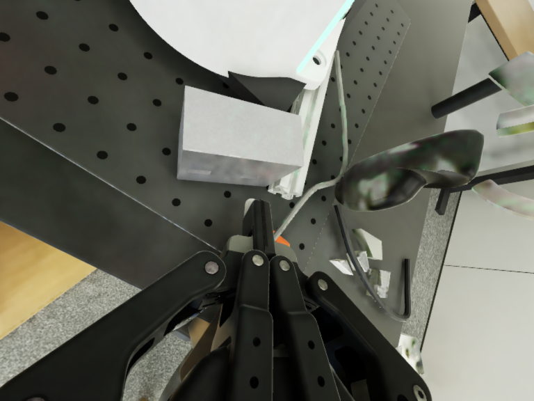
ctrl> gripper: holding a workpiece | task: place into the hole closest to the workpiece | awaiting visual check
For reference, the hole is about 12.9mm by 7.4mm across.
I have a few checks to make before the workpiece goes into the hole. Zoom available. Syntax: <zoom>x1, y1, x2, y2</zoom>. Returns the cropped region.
<zoom>220, 110, 320, 210</zoom>
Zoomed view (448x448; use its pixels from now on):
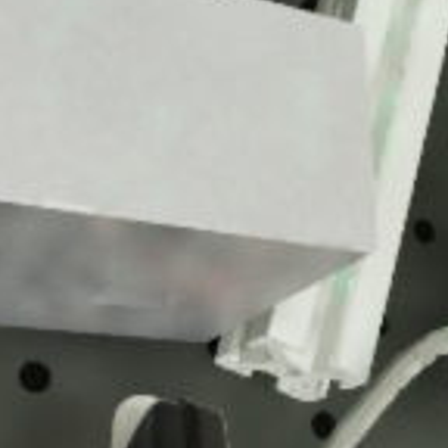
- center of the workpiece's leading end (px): [145, 399]
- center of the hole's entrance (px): [137, 300]
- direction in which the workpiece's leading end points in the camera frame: [0.07, -0.94, 0.33]
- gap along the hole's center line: 16 mm
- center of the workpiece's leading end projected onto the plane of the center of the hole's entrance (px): [143, 298]
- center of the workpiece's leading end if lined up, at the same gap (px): [138, 400]

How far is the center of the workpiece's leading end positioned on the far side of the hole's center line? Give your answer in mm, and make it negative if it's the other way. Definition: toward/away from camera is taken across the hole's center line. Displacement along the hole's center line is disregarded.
-1

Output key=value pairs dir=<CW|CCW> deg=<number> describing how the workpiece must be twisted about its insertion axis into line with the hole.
dir=CW deg=23

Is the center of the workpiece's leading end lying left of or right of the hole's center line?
right
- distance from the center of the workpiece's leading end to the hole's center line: 1 mm
